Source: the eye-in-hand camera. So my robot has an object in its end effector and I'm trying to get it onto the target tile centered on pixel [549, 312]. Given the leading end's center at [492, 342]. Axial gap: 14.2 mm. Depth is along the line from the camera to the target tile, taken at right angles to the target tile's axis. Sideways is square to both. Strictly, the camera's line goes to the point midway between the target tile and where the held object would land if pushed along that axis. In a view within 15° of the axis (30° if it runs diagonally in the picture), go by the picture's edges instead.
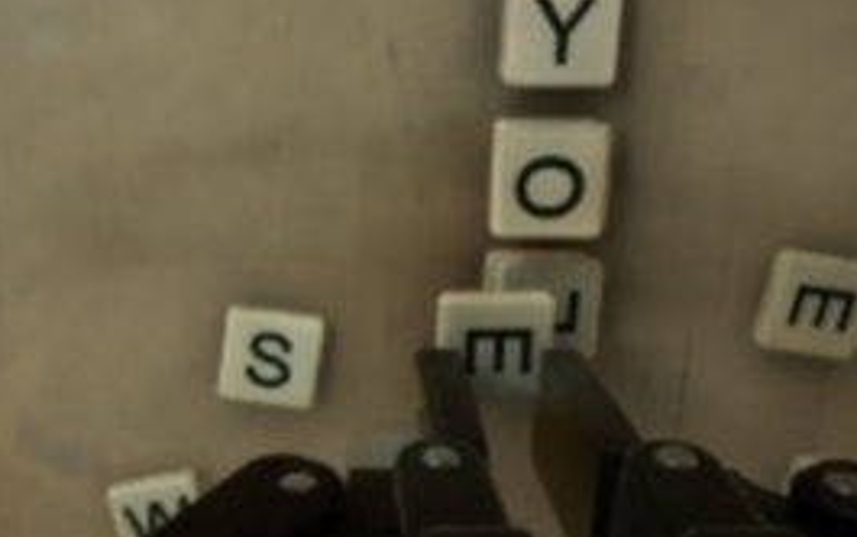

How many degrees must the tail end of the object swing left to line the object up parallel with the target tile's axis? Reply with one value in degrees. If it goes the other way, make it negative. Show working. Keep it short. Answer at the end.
Leading end at [492, 342]
10 mm back along its center line: [504, 363]
If it were straight, that would be at [502, 364]
The difference has a component of 2.1 px right
At about 6.24 px/mm, that's 2.1 / 6.24 = 0.3 mm
Its tail end leans asin(0.3 / 10) = 2° that way, so its leading end points left
=> 2
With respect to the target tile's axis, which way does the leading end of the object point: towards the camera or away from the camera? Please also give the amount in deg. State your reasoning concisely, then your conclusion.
If it were straight, the object would be seen about 22° from end-on
It's seen about 22° from end-on
Its tail end leans 22 - 22 = 0°
=> 0 degrees
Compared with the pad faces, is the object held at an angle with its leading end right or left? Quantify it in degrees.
Unclear from this view: probably between 27 degrees left and 3 degrees right. I'd look again from closer, or from another side.
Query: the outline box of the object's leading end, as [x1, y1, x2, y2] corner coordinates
[435, 288, 551, 395]
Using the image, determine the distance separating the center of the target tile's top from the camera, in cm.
18.8 cm
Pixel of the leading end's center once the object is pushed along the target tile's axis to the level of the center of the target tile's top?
[480, 316]
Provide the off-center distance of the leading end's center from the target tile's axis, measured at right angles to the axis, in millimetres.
12.7 mm
